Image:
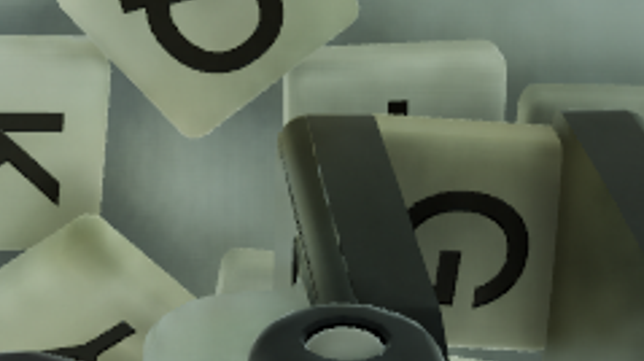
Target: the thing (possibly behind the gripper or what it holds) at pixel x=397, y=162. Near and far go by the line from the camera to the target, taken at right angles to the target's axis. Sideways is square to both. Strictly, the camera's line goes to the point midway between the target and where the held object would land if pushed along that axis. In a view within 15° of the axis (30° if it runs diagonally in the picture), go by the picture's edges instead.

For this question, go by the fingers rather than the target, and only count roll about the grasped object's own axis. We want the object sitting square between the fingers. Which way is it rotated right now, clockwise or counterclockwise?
Right now it's rotated clockwise, by 5.3°.

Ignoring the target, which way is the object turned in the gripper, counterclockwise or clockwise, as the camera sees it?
It's turned clockwise in the gripper.

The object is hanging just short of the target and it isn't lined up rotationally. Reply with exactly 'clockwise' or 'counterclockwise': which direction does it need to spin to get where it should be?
counterclockwise

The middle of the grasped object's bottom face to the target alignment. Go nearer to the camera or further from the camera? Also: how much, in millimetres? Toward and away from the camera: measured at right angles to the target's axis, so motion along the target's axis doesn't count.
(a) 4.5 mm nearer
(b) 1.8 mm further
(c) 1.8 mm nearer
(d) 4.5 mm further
c

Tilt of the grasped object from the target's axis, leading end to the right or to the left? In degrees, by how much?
Right, 0.8°
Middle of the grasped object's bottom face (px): [449, 222]
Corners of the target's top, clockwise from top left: [288, 64], [511, 54], [501, 256], [287, 266]
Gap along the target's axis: 10.5 mm
